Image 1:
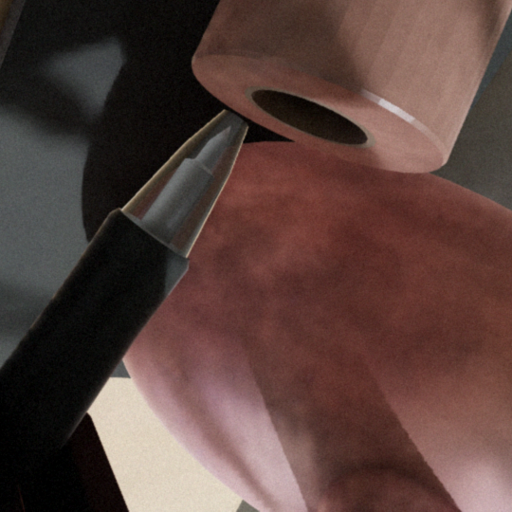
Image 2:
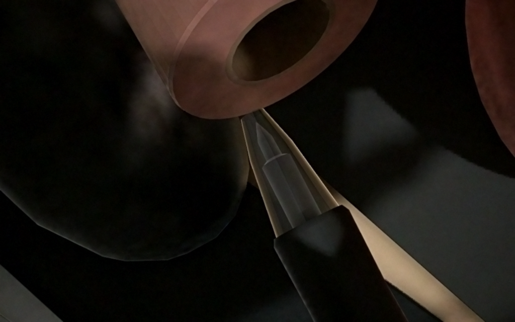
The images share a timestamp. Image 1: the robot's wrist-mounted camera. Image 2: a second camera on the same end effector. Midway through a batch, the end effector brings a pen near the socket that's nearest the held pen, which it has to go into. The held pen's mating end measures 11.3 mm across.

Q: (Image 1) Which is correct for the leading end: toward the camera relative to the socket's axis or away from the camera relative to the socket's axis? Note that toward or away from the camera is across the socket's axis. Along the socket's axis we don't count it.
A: Toward
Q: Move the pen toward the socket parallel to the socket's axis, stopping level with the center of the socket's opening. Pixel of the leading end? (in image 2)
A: (235, 88)
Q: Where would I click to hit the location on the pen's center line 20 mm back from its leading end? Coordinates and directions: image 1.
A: (139, 254)
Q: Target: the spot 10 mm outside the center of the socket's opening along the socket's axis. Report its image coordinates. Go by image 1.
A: (275, 188)
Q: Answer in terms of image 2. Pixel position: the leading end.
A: (252, 114)
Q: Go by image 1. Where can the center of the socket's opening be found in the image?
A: (307, 118)
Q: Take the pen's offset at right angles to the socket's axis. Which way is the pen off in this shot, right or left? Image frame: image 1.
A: It's off to the left.
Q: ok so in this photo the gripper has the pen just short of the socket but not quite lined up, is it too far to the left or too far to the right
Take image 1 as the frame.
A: too far to the left
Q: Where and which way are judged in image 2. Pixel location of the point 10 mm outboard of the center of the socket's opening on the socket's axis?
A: (321, 98)
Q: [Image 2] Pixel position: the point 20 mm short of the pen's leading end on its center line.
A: (318, 242)
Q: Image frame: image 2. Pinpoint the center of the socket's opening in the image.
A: (281, 42)
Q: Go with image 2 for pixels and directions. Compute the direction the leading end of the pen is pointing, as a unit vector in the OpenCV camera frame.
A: [-0.44, -0.88, 0.18]
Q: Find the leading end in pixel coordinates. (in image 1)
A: (236, 118)
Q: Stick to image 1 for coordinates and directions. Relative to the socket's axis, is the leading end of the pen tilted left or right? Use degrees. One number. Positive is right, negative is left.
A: 10.4
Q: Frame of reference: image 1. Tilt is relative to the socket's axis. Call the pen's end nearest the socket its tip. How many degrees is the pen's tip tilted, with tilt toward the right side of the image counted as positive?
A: 10.4°
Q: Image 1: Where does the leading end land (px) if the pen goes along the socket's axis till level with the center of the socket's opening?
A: (252, 82)
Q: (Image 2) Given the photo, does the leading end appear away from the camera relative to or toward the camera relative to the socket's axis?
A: Away
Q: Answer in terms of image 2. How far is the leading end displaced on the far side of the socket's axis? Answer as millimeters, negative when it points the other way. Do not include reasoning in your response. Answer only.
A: 3.4
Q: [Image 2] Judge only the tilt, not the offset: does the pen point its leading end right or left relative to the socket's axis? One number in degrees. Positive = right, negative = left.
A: 6.0
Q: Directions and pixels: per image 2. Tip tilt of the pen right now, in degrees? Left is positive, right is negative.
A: -6.0°
